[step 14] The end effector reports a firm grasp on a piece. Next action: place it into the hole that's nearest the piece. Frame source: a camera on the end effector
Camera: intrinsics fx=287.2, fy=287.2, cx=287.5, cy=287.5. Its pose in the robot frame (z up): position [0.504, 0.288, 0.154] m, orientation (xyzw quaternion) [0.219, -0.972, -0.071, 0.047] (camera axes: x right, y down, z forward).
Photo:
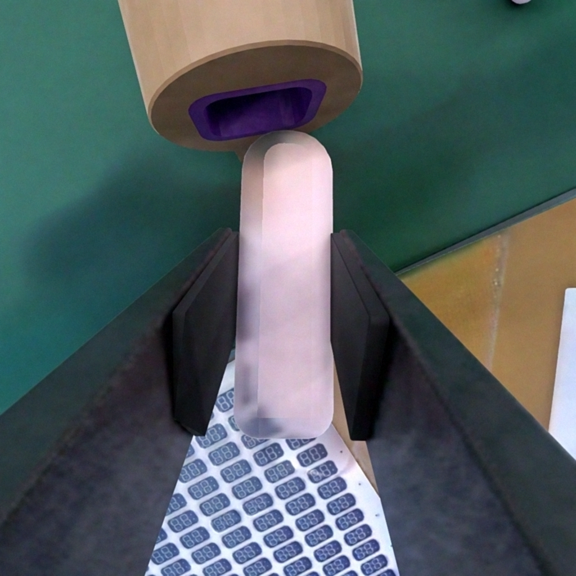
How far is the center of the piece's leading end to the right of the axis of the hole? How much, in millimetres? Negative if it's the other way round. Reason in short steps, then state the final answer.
Leading end at [287, 145], hole at [258, 115]
Gap along the axis ≈ 5.0 mm
Pushed straight in, it lands at [284, 130]
Its miss has a component of 22.5 px to the right
Scale that way ≈ 3.06 px/mm
Offset = 22.5 / 3.06 = 7.4 mm
Answer: 7.4
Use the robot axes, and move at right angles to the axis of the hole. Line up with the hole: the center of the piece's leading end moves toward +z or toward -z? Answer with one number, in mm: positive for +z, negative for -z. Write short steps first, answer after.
Move to the right ≈ -7.3 mm, along [-0.80, -0.60, 0.08]
Move away from the viewer ≈ -16.9 mm, along [-0.07, -0.05, -1.00]
z: -7.3 × 0.08 + -16.9 × -1.0 = 16.3 mm
Answer: 16.3
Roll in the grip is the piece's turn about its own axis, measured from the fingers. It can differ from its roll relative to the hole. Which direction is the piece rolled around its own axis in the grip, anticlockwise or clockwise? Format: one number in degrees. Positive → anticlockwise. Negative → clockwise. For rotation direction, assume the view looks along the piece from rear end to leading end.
-3
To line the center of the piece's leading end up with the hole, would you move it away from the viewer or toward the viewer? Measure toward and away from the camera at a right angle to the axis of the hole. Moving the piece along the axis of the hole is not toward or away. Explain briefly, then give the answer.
Leading end at [287, 145], hole at [258, 115]
Gap along the axis ≈ 5.0 mm
Pushed straight in, it lands at [284, 130]
Its miss has a component of 20.5 px away from the viewer
Scale that way ≈ 1.21 px/mm
Offset = 20.5 / 1.21 = 16.9 mm
Answer: Toward
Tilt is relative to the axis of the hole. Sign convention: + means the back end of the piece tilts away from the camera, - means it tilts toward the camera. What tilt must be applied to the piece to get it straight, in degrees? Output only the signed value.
+17
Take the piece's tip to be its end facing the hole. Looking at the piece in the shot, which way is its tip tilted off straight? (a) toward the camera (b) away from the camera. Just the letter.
b
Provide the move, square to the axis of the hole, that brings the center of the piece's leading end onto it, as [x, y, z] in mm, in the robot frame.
[7.0, 5.2, 16.2]
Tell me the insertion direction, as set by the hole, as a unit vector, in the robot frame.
[0.60, -0.80, 0.00]
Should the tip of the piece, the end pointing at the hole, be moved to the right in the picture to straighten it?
No
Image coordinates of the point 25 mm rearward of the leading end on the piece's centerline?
[286, 212]
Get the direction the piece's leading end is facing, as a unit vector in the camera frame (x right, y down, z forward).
[0.02, -0.99, 0.12]
